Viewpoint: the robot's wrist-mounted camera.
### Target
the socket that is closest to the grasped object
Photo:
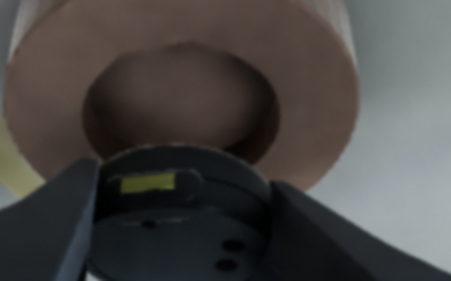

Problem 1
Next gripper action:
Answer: Swing the grasped object's rear end 9° to the near side, pivoting on its leading end. Shift the grasped object 2.3 mm to the near side. Then guide it straight in.
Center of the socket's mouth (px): [180, 120]
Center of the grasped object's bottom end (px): [178, 184]
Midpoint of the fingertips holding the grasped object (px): [177, 206]
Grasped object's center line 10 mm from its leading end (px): [175, 242]
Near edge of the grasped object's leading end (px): [178, 134]
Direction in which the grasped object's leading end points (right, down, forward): [0.06, -0.87, 0.48]
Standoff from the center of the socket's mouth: 11.4 mm
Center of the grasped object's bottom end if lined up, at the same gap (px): [179, 174]
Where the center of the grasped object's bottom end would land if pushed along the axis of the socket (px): [179, 131]
